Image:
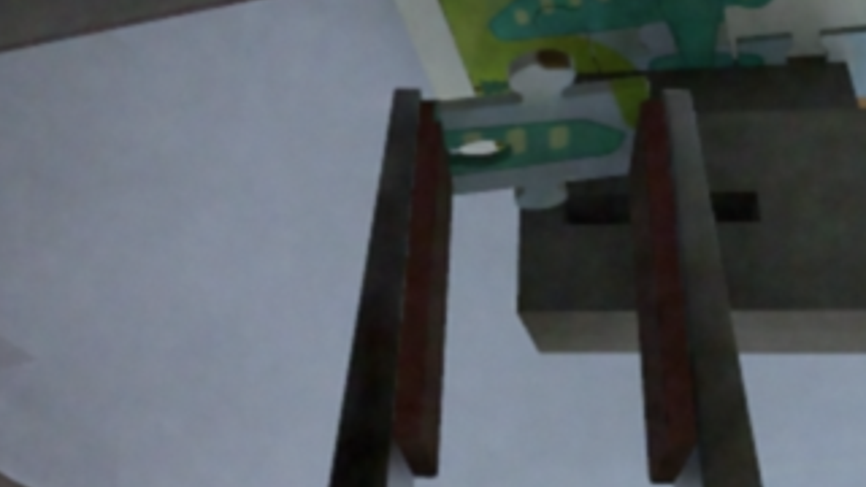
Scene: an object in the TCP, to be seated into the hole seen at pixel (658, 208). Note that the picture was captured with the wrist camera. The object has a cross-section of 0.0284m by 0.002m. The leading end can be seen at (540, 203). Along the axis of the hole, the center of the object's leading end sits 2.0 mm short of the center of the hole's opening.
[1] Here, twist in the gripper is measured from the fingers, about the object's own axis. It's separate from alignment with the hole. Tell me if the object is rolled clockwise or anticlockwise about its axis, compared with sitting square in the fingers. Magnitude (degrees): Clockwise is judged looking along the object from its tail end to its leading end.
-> Anticlockwise, 8 degrees

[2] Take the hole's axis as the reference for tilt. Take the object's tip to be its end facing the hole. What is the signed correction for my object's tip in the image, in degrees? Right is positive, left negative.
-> 7°

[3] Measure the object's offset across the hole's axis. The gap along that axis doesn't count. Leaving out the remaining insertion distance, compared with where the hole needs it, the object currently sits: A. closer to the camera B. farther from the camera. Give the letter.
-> B

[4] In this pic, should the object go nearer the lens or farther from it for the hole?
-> Nearer

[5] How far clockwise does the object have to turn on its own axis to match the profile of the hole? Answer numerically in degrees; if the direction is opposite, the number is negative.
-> 9

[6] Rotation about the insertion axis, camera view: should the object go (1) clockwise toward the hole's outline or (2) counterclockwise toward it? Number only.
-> 1
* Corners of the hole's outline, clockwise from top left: (561, 195), (756, 191), (760, 221), (561, 225)
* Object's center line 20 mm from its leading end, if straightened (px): (523, 155)
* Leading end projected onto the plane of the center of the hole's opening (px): (542, 207)
